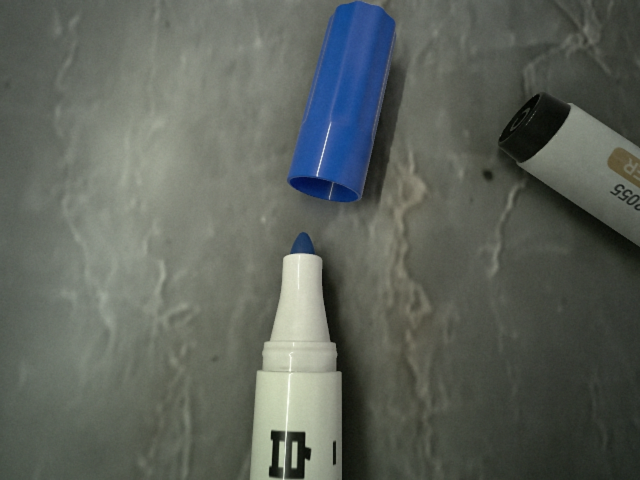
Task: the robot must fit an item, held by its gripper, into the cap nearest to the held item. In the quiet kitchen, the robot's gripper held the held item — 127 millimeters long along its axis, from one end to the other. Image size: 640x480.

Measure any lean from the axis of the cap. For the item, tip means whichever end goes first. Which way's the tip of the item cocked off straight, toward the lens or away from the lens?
Away
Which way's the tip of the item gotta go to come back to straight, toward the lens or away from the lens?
Toward
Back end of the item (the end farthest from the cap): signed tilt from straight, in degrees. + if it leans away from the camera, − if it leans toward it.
-10°
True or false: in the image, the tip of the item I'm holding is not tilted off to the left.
False
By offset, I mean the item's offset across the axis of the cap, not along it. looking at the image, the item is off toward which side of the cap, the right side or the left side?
the left side
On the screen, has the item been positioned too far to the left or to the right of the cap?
It has been positioned too far to the left.
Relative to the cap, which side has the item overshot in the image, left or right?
Left
